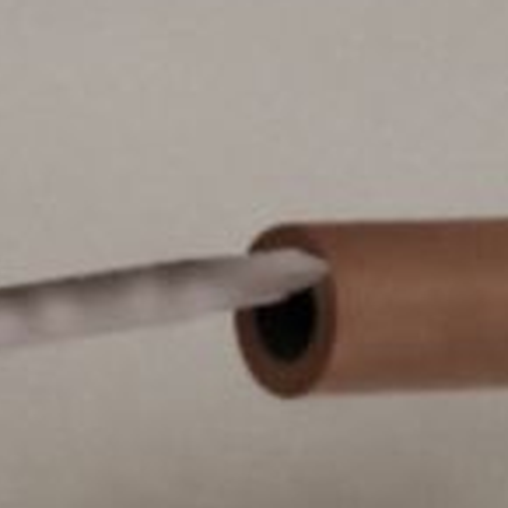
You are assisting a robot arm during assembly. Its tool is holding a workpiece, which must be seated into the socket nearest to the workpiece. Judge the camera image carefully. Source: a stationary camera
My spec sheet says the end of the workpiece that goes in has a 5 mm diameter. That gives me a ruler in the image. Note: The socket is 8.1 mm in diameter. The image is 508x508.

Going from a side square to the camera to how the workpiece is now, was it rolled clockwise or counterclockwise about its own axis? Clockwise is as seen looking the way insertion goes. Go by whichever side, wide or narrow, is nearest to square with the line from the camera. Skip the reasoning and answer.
counterclockwise
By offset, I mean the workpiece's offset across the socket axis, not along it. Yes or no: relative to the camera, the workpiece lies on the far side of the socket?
No
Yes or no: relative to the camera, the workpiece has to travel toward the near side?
No
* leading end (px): [325, 268]
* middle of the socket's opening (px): [285, 311]
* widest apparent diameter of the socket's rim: 99 px
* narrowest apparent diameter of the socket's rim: 59 px
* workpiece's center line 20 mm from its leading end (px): [123, 301]
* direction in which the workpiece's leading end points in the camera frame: [0.81, -0.14, 0.57]
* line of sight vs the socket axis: 53°
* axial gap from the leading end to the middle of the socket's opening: 2 mm
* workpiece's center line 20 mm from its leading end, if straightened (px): [122, 274]
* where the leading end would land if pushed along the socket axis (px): [346, 267]
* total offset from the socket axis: 9 mm
